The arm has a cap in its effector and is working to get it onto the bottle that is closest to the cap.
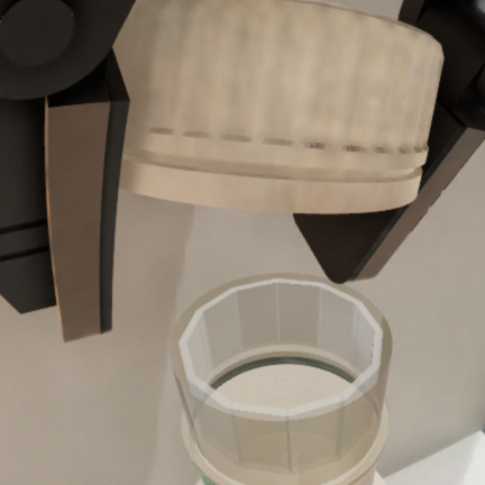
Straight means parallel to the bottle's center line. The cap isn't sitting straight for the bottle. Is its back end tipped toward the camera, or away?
Away

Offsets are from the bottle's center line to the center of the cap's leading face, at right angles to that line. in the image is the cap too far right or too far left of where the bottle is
too far left

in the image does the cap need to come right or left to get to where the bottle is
right

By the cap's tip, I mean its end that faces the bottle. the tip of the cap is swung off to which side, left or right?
left

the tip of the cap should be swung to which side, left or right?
right

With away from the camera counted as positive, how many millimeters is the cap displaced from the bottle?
-3.2 mm

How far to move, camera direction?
3.2 mm away from the camera.

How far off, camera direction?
3.2 mm too close to the camera.
